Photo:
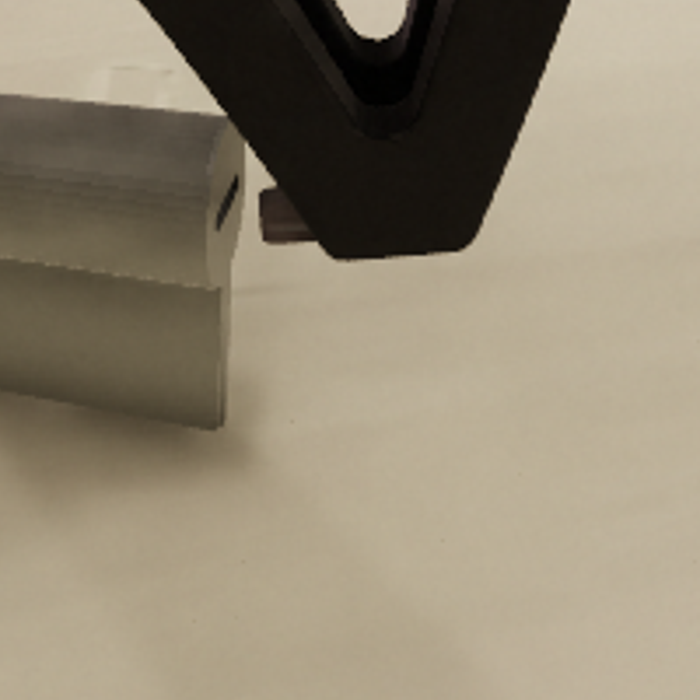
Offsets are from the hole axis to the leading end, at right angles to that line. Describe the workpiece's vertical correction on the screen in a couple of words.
Move it up

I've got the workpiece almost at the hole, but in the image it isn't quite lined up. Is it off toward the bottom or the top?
bottom

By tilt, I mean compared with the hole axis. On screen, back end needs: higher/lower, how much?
Lower, 12°

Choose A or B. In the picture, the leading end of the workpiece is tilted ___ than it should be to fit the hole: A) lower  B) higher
A

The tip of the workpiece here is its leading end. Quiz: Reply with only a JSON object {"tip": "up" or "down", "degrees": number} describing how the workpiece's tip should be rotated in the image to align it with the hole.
{"tip": "up", "degrees": 12}

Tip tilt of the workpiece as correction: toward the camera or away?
As correction, the tip should be tilted 5° away from the camera.

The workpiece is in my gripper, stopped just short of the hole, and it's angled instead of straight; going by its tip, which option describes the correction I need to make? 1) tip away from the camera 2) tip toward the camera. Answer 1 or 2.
1
